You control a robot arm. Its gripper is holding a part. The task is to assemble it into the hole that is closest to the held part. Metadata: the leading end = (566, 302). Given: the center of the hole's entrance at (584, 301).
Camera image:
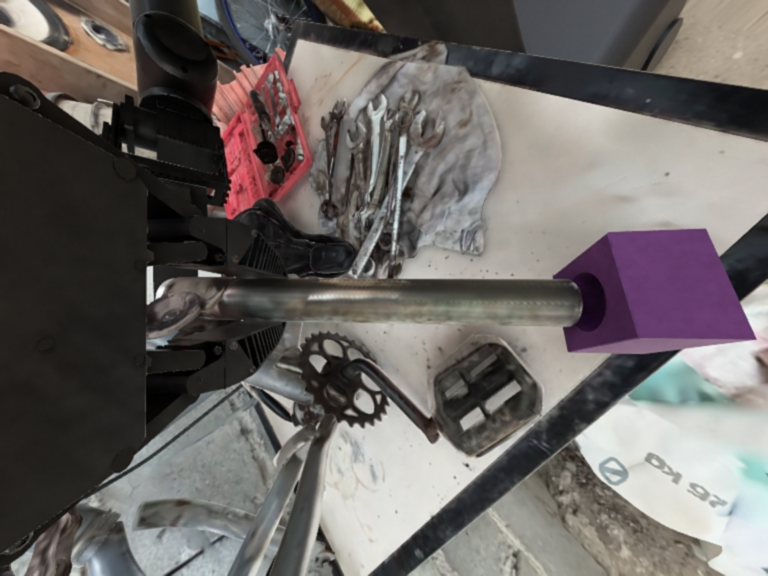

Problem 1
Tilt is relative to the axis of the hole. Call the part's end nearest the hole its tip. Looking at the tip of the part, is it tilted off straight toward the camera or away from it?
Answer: Away
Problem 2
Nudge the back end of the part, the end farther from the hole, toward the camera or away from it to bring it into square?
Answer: Away from it
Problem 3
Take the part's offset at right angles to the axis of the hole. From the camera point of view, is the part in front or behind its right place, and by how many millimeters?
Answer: Behind, 10.6 mm
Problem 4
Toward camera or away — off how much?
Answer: 10.6 mm away from the camera.
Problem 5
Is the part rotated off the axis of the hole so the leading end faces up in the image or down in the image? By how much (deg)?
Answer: Down, 0.8°
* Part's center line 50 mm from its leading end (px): (477, 302)
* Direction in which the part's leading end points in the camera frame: [1.00, 0.01, -0.09]
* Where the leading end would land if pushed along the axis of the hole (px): (572, 302)
